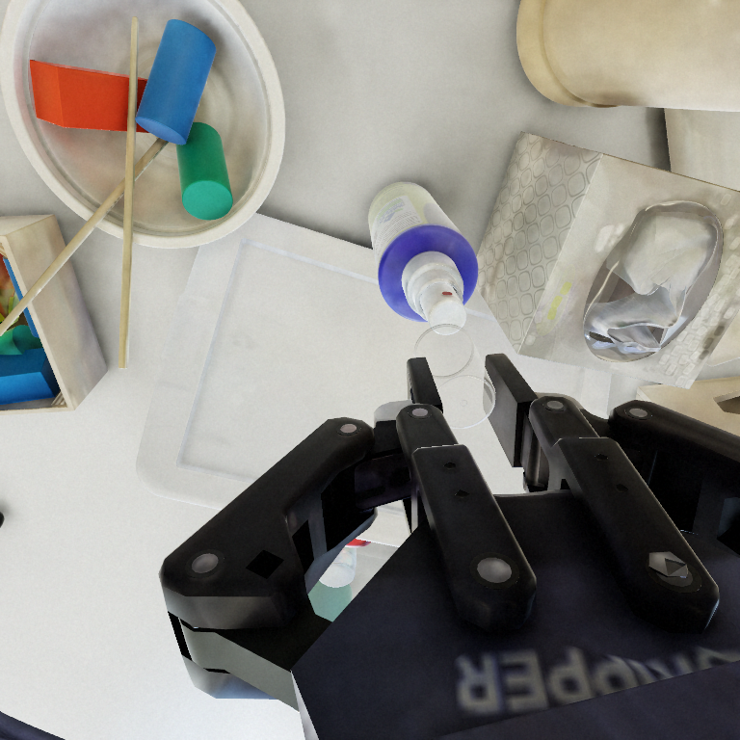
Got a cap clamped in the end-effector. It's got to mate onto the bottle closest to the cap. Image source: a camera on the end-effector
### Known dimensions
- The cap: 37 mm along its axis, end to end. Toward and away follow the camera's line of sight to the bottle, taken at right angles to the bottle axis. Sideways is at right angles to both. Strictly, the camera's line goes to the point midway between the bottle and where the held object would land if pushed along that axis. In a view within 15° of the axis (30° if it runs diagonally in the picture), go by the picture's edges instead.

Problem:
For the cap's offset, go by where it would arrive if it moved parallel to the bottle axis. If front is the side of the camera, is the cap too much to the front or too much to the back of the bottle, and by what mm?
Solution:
Too much to the back, 3.2 mm.
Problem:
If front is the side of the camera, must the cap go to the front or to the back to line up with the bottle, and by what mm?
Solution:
To the front, 3.2 mm.
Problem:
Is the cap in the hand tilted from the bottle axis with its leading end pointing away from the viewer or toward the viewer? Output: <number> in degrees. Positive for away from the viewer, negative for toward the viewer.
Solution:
+1
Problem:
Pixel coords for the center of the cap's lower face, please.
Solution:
(443, 351)
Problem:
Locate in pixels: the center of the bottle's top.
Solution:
(447, 318)
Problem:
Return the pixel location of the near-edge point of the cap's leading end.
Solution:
(433, 326)
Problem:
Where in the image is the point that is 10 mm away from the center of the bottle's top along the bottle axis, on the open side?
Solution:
(452, 328)
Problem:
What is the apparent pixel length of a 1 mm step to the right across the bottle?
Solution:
2.5
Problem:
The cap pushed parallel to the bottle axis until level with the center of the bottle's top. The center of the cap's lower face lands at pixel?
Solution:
(436, 330)
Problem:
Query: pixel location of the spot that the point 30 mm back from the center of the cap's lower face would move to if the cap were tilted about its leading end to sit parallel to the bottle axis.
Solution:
(459, 392)
